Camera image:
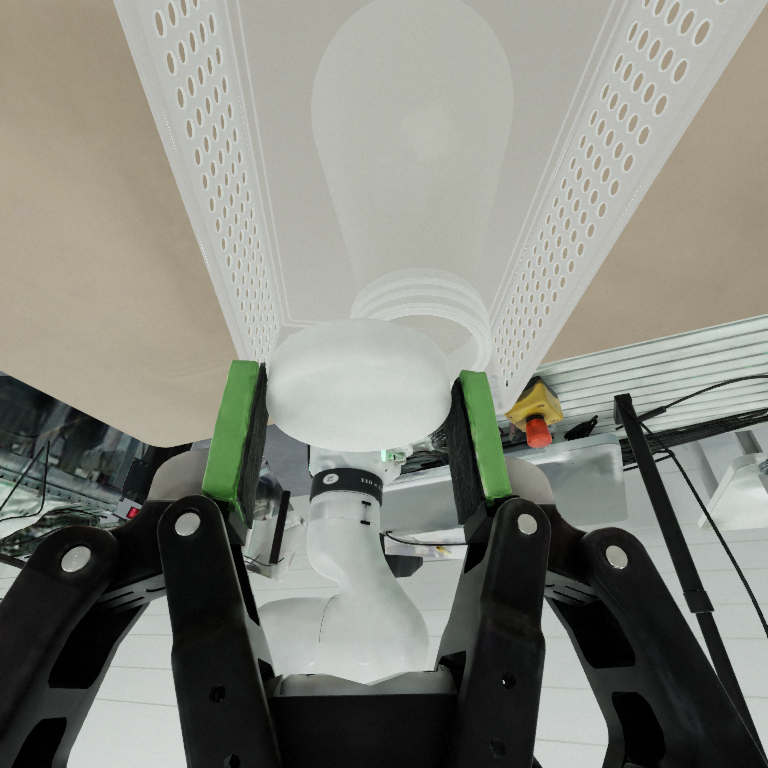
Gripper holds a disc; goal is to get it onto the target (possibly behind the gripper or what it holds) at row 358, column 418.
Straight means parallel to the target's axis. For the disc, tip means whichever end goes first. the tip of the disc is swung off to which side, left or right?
left
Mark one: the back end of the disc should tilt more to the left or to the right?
left
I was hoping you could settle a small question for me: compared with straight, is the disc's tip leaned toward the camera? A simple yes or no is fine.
Yes
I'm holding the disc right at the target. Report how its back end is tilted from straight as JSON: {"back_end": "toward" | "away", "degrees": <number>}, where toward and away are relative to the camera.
{"back_end": "away", "degrees": 2}
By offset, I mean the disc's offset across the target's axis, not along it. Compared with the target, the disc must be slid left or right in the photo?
Right
